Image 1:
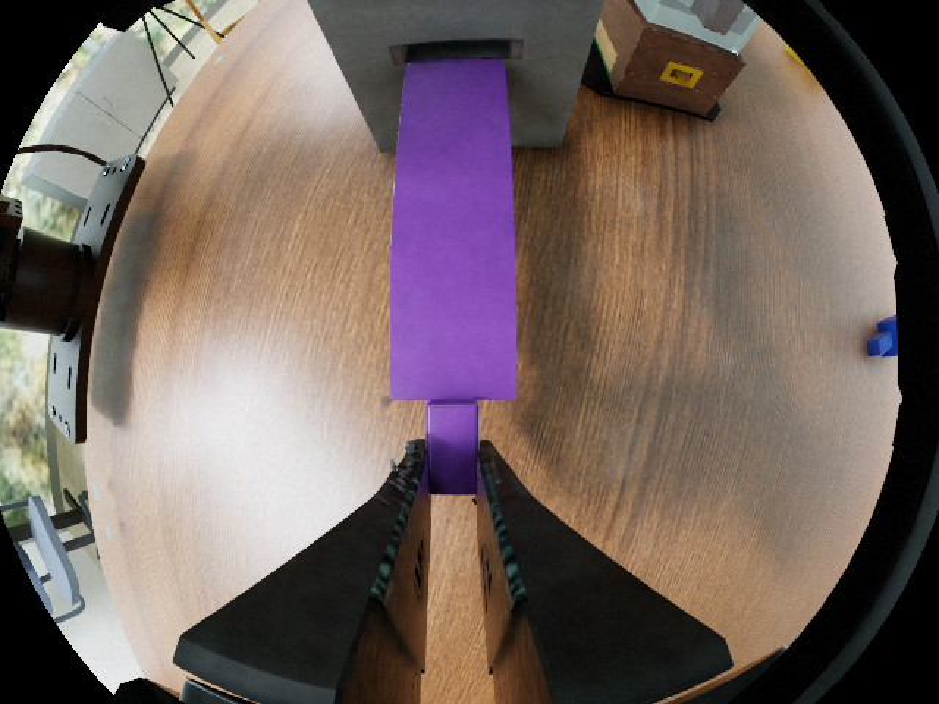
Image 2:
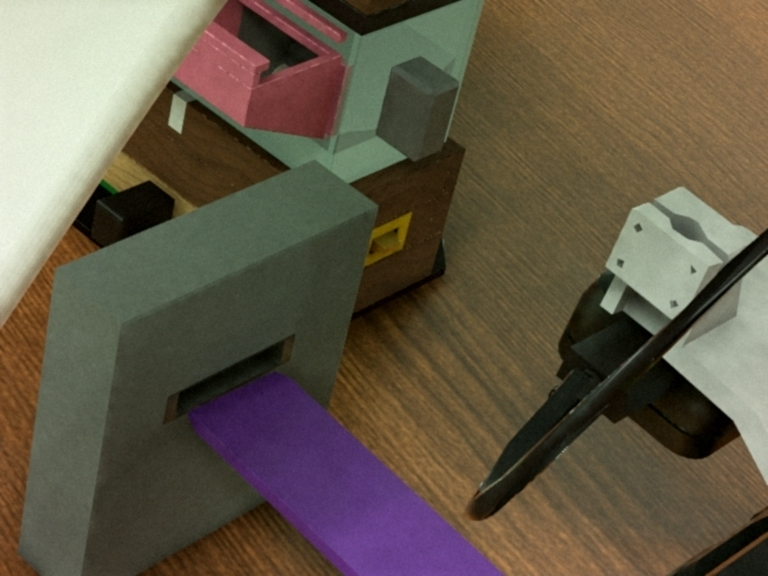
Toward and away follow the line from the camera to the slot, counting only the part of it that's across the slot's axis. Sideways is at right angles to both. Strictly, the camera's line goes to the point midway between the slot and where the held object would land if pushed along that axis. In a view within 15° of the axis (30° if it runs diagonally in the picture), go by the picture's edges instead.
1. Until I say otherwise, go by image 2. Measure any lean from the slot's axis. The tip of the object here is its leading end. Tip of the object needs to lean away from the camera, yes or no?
Yes
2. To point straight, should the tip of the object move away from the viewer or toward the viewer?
away
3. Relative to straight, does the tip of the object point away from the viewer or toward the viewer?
toward
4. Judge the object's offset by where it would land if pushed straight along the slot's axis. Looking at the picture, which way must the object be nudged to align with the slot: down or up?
Up
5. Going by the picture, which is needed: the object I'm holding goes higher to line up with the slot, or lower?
higher
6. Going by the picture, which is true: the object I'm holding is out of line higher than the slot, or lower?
lower
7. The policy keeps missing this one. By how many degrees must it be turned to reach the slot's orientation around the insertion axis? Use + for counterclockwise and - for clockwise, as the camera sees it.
3°
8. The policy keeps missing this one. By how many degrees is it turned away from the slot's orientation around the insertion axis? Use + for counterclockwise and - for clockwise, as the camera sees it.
-3°
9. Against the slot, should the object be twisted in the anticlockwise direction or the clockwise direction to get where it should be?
anticlockwise
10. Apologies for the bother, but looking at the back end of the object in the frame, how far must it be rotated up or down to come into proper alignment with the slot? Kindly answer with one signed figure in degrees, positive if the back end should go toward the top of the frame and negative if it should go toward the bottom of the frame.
+3°
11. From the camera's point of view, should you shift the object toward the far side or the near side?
The near side
